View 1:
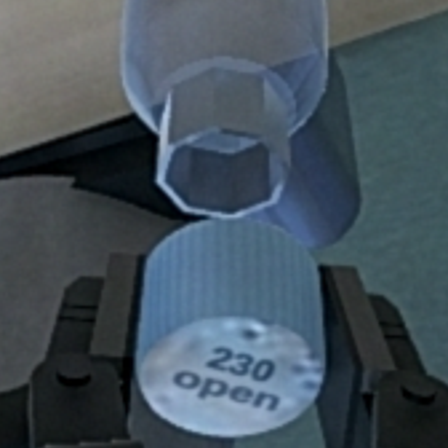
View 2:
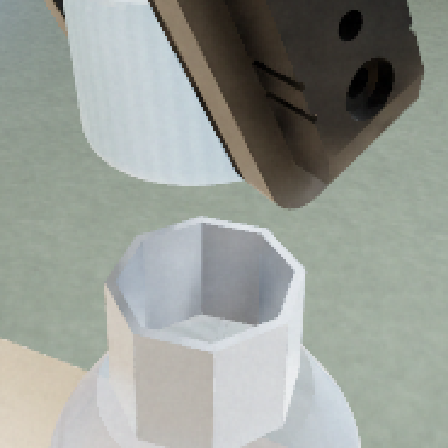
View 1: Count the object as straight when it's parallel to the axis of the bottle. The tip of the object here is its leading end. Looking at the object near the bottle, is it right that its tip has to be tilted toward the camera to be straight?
Yes
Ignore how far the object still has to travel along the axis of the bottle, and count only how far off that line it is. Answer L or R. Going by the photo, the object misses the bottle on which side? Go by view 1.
R
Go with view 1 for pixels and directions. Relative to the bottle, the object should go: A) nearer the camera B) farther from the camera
A
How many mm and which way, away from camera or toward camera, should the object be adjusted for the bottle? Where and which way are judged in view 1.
2.3 mm toward the camera.
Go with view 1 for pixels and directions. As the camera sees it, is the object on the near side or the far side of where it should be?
the far side
